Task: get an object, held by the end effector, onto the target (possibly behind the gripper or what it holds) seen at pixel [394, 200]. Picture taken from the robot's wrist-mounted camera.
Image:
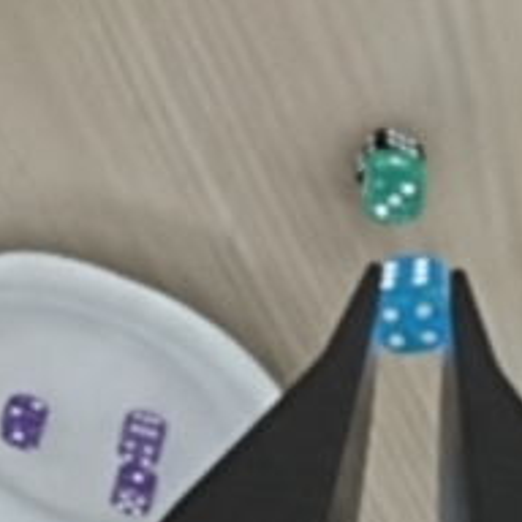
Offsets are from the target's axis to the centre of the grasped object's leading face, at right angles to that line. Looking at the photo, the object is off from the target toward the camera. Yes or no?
Yes

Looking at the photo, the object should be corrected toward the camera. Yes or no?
No

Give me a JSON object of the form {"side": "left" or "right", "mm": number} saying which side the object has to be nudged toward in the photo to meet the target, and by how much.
{"side": "left", "mm": 1.7}

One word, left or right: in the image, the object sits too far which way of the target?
right
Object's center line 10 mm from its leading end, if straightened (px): (417, 313)
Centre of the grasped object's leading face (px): (413, 283)
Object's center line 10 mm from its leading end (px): (410, 313)

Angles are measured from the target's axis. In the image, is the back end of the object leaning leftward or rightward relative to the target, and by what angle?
Leftward, 6.5°

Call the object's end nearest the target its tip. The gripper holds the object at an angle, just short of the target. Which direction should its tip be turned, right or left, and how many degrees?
Left, 6.5 degrees
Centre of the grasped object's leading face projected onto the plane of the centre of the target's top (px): (401, 191)
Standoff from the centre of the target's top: 38.8 mm
